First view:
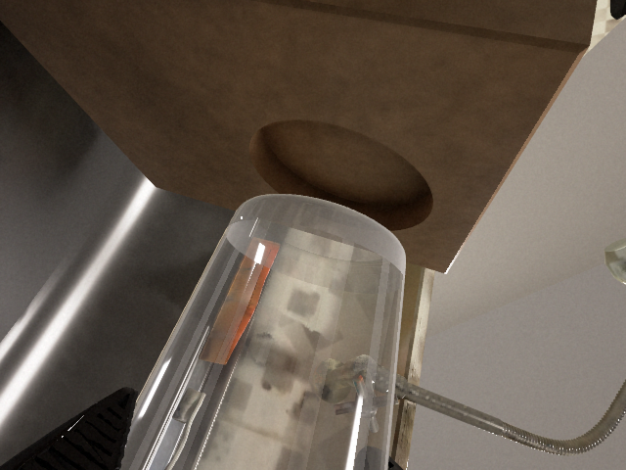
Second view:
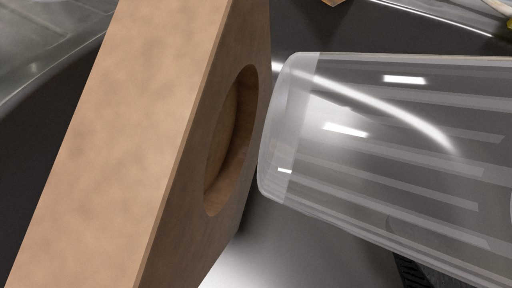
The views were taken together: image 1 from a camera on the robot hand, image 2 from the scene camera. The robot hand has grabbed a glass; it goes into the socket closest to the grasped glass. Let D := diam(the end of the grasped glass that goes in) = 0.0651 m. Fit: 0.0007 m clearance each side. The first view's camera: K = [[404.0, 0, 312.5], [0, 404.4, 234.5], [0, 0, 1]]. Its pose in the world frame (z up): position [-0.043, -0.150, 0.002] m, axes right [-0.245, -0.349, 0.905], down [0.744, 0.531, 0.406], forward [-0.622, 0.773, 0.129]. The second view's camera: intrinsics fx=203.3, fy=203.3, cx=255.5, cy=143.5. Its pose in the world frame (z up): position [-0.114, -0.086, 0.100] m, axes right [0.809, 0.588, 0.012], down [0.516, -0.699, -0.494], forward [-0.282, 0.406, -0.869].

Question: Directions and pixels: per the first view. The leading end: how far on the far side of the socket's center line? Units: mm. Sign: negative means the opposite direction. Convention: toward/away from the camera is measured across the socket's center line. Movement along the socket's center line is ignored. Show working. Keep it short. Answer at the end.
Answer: The first view: leading end at (321, 232), socket at (337, 184)
The second view: leading end at (275, 125), socket at (237, 141)
Let g be the gap along the axis, d the offset away from the first view's camera, and s the offset to the right in the first view
s ≈ 1.0 mm
In the first view it looks 18.2 mm out along the axis: 0.89 g + 0.46 d = 18.2
In the second view it looks -11.5 mm across the axis (down is positive): -0.94 d - 0.33 s = -11.5
Solving: g = 14.3 mm, d = 11.9 mm
=> 11.9
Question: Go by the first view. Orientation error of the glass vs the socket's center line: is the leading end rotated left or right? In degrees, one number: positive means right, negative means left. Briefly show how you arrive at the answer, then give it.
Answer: Leading end at (321, 232)
50 mm back along its center line: (281, 370)
If it were straight, that would be at (269, 366)
The difference has a component of 12.0 px right
At about 3.07 px/mm, that's 12.0 / 3.07 = 3.9 mm
Its rear end leans asin(3.9 / 50) = 4° that way, so its leading end points left
=> -4
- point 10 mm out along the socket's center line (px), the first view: (327, 209)
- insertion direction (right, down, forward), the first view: [0.35, -0.88, 0.33]
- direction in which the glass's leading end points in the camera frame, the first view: [0.27, -0.90, 0.34]
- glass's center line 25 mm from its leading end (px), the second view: (331, 138)
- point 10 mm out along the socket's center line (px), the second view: (258, 147)
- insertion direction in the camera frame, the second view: [-0.96, -0.26, 0.13]
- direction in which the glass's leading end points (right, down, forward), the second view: [-0.95, -0.24, 0.21]
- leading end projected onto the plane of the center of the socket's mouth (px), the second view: (245, 118)
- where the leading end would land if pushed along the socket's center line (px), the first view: (334, 199)
